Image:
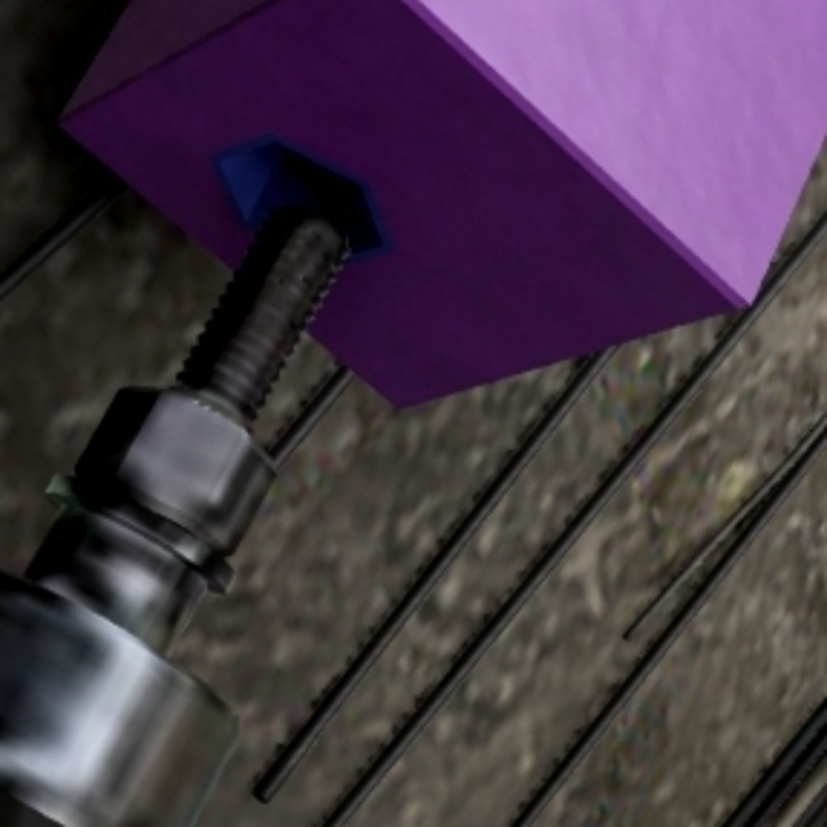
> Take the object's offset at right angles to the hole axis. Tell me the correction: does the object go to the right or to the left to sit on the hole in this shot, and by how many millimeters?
To the left, 1.7 millimeters
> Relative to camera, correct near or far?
Far
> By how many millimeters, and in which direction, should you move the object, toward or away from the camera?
1.9 mm away from the camera
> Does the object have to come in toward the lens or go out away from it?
out
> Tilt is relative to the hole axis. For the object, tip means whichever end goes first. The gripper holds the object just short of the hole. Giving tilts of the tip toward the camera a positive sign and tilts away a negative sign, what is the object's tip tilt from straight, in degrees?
+15°
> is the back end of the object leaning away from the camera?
yes
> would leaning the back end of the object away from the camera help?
no
